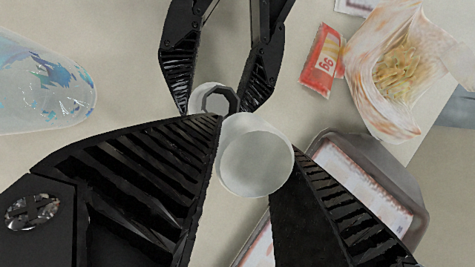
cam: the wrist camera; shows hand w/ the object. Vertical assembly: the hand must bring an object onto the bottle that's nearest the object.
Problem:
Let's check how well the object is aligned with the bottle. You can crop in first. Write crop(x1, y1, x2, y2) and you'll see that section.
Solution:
crop(150, 60, 310, 220)
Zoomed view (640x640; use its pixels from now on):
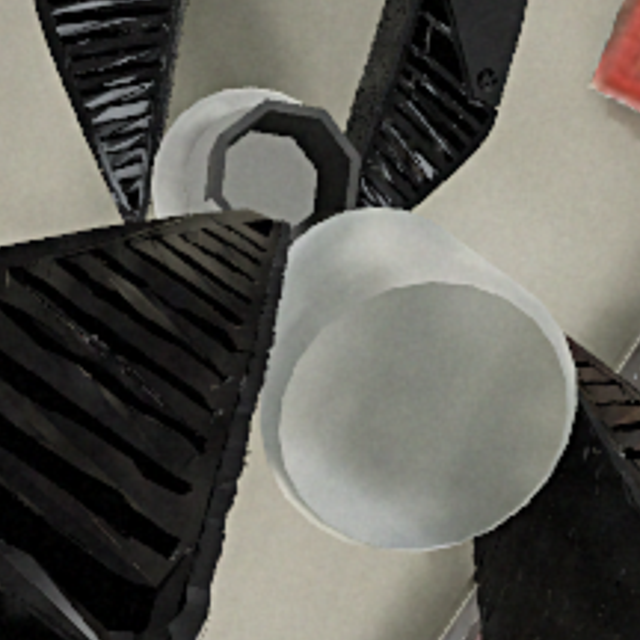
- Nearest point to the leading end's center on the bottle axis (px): [313, 166]
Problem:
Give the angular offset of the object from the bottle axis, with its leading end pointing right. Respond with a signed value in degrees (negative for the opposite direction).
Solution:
7
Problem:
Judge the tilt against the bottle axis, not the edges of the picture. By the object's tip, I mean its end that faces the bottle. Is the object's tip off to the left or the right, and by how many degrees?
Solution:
The right, 7°
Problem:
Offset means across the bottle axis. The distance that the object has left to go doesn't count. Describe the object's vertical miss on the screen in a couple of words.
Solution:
Too far down
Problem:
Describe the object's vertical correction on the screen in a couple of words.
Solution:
Move it up
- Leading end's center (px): [374, 320]
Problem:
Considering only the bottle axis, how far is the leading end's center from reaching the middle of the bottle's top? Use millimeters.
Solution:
Can't tell exactly from nearly end-on: probably 12 to 23 mm. A side view would help.
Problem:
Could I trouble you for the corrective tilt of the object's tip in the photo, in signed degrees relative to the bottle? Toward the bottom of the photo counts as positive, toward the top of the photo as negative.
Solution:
+10°
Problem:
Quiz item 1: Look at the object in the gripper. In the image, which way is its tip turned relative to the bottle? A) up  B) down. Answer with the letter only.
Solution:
A
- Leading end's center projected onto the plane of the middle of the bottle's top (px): [338, 302]
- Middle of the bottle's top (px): [287, 176]
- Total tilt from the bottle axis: 12 degrees
